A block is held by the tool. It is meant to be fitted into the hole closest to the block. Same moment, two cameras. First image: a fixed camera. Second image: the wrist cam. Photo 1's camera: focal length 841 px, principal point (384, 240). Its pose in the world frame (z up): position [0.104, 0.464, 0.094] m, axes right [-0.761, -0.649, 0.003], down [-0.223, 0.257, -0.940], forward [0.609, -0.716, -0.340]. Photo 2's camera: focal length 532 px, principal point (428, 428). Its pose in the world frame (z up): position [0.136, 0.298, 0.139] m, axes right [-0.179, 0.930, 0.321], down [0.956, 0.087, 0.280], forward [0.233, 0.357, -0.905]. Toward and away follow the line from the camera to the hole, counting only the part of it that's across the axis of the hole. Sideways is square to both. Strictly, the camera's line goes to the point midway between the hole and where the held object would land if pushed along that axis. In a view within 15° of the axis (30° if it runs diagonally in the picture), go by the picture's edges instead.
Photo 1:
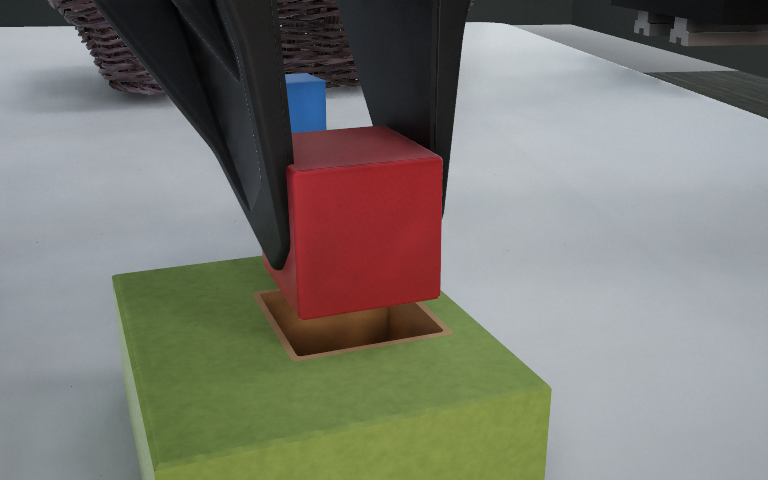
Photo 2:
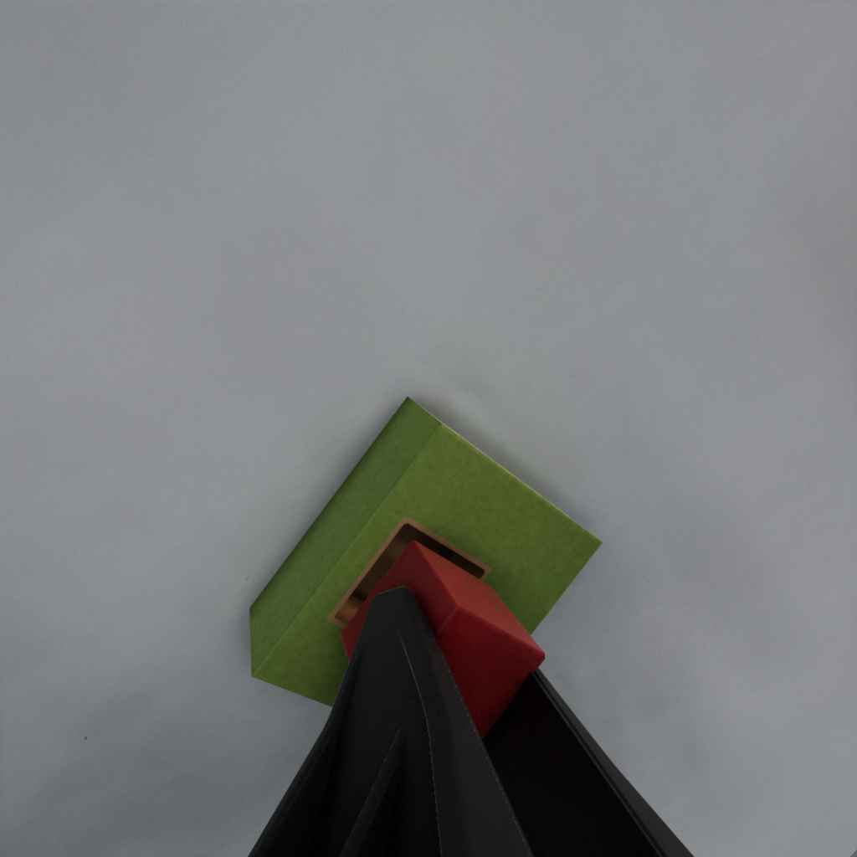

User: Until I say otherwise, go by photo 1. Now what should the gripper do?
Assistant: Move the block 0.6 mm closer to the camera. Then guide it straight in.
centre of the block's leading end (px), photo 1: (347, 282)
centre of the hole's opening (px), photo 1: (347, 311)
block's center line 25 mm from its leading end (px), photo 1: (345, 163)
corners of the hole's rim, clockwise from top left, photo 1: (258, 293), (387, 275), (445, 331), (297, 357)
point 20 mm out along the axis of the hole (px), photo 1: (346, 219)
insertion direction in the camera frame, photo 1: [0.00, 0.94, 0.34]
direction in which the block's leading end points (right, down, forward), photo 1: [0.00, 0.94, 0.34]
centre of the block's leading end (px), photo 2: (418, 608)
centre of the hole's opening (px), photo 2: (412, 593)
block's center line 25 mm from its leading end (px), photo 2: (454, 676)
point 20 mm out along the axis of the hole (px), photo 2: (438, 641)
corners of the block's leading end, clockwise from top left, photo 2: (411, 537), (490, 585), (423, 672), (338, 633)
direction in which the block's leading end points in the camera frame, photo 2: [-0.33, -0.28, 0.90]
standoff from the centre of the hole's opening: 6.4 mm
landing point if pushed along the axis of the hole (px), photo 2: (410, 594)
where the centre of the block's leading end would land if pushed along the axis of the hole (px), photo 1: (348, 310)
